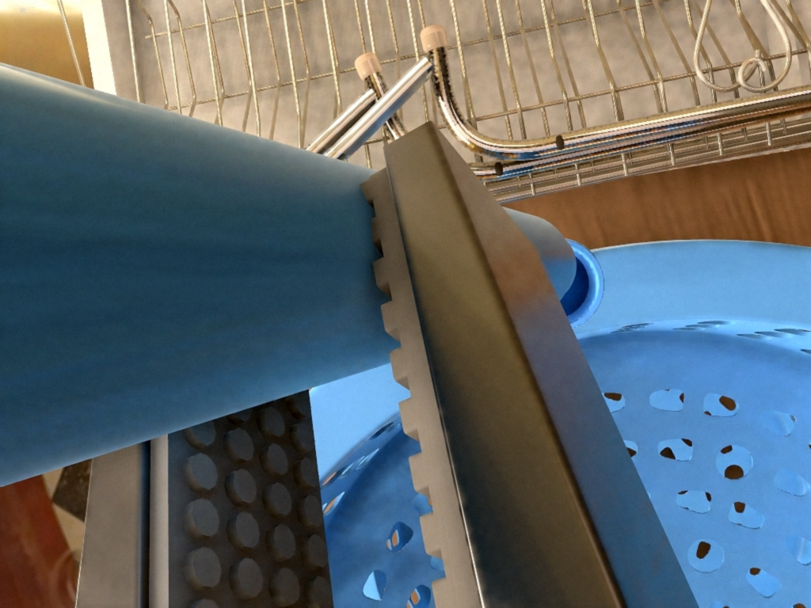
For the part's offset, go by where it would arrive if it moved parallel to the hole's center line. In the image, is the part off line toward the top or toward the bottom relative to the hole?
Toward the top

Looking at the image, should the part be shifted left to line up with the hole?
No

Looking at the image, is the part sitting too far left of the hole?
Yes

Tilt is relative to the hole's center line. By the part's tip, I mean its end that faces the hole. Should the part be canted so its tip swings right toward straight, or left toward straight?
Left

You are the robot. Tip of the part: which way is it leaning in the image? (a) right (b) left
a
